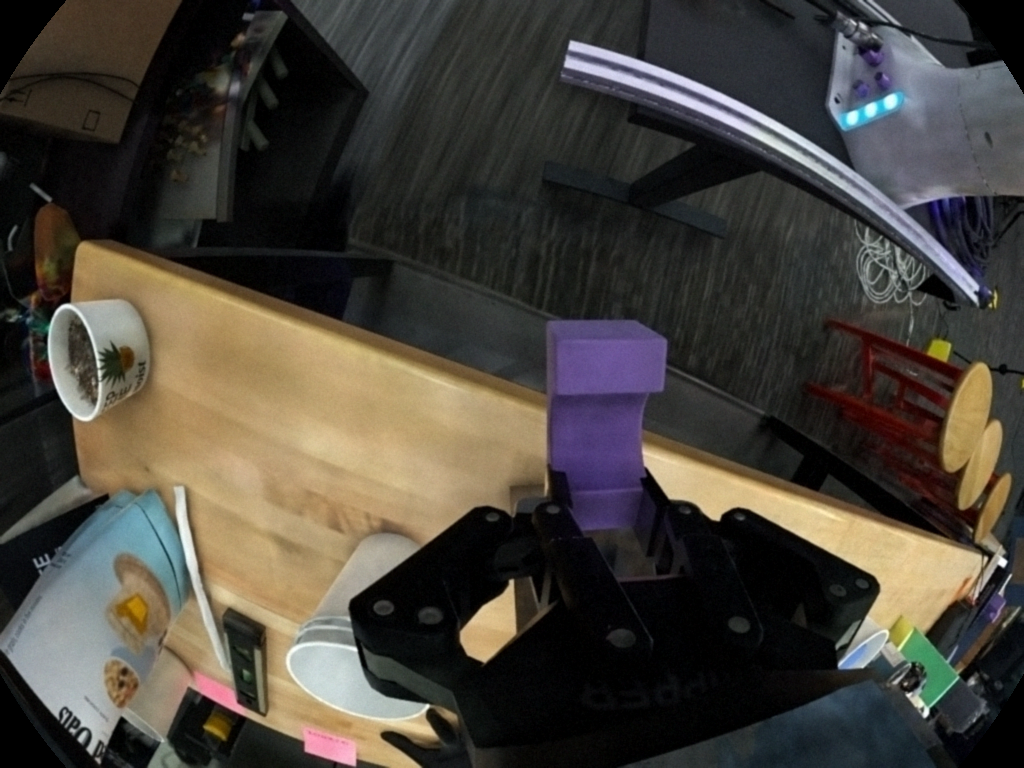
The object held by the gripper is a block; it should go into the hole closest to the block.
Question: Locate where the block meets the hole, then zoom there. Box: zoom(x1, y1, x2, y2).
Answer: zoom(300, 258, 810, 768)
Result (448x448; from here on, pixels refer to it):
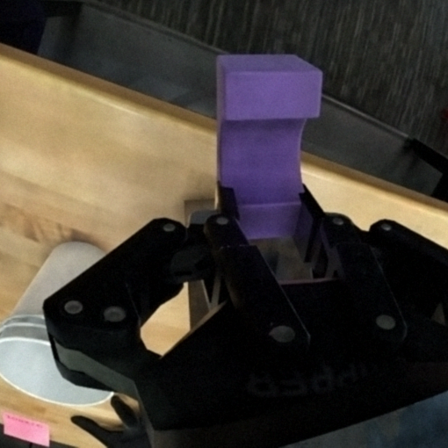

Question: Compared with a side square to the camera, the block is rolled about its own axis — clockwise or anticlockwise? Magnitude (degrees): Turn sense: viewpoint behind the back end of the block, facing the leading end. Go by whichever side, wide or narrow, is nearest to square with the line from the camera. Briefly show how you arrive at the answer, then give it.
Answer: Across its leading end, its midline runs from x=218, y=217 to x=293, y=212
Square to the camera, that would run from x=219, y=212 to x=295, y=217
So it's rolled about 12° anticlockwise
=> anticlockwise, 12°

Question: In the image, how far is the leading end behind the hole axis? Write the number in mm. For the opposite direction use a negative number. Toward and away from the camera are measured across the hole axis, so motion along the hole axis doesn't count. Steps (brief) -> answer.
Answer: Leading end at x=257, y=215, hole at x=250, y=278
Gap along the axis ≈ 30.1 mm
Pushed straight in, it lands at x=254, y=261
Its miss has a component of 17.7 px away from the viewer
Scale that way ≈ 1.25 px/mm
Offset = 17.7 / 1.25 = 14.2 mm
=> 14.2

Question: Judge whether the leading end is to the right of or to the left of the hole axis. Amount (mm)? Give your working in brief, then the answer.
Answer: Leading end at x=257, y=215, hole at x=250, y=278
Gap along the axis ≈ 30.1 mm
Pushed straight in, it lands at x=254, y=261
Its miss has a component of 2.0 px to the right
Scale that way ≈ 1.93 px/mm
Offset = 2.0 / 1.93 = 1.0 mm
=> right, 1.0 mm

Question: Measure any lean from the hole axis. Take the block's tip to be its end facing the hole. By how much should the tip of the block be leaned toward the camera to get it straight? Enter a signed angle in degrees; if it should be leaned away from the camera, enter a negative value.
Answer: 2°

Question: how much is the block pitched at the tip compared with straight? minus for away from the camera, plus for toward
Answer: -2°
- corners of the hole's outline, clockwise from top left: x=208, y=257, x=278, y=250, x=299, y=301, x=215, y=311
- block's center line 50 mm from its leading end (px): x=263, y=119
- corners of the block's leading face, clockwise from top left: x=216, y=196, x=284, y=192, x=304, y=236, x=222, y=241
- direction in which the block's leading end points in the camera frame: [0.03, 0.95, 0.31]
